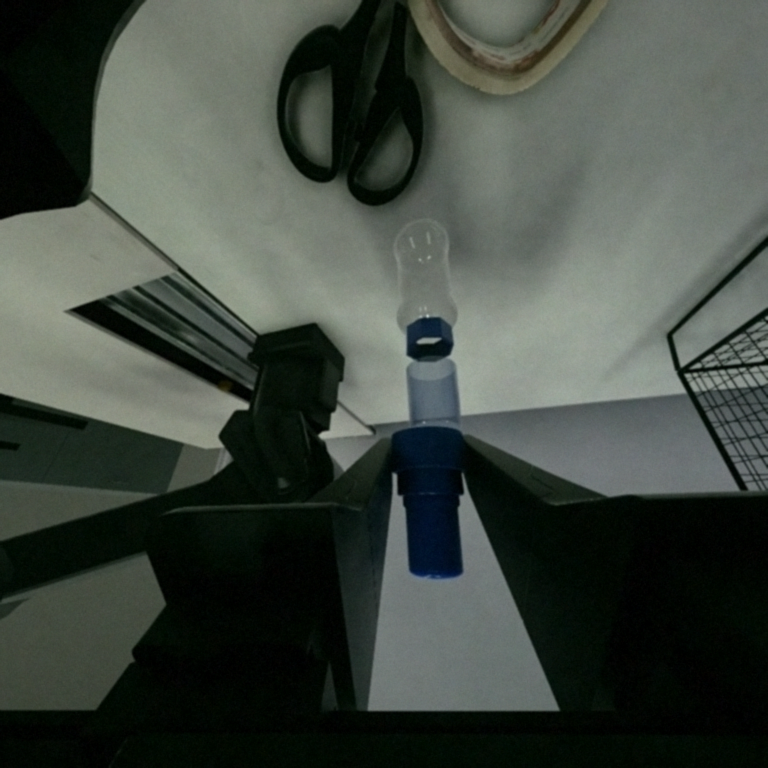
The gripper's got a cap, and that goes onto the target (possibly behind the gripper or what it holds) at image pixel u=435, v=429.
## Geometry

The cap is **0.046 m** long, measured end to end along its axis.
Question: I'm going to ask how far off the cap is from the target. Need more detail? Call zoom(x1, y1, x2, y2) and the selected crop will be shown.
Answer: zoom(320, 400, 560, 640)
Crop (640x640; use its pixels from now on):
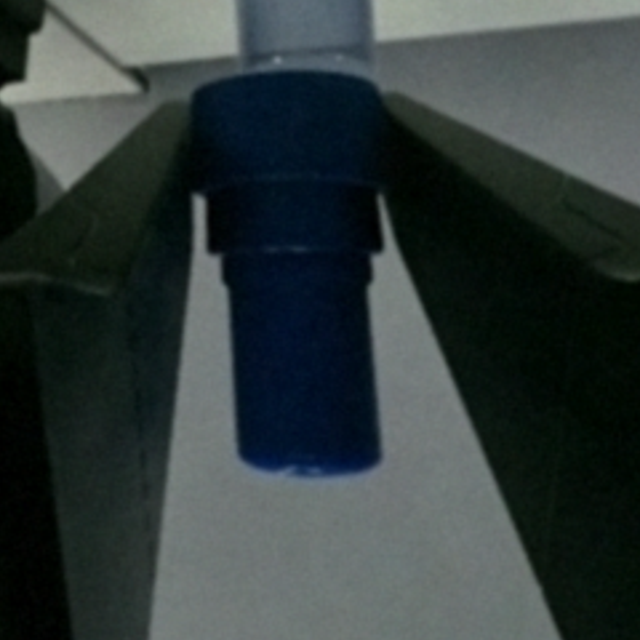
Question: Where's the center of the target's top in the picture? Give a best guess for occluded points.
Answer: [308, 79]
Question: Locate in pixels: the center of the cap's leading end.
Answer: [282, 95]
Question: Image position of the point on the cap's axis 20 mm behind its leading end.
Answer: [293, 240]
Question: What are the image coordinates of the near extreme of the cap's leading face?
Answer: [279, 68]
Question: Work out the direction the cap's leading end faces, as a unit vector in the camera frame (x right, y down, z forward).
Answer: [0.00, -0.90, 0.44]
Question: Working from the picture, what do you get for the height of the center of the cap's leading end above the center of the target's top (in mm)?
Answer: 2.8
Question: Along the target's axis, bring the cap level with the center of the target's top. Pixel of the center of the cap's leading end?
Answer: [281, 77]
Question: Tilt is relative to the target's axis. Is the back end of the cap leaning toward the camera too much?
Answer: No
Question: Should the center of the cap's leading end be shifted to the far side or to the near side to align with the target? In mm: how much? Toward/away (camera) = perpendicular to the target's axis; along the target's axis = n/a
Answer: 1.7 mm to the far side
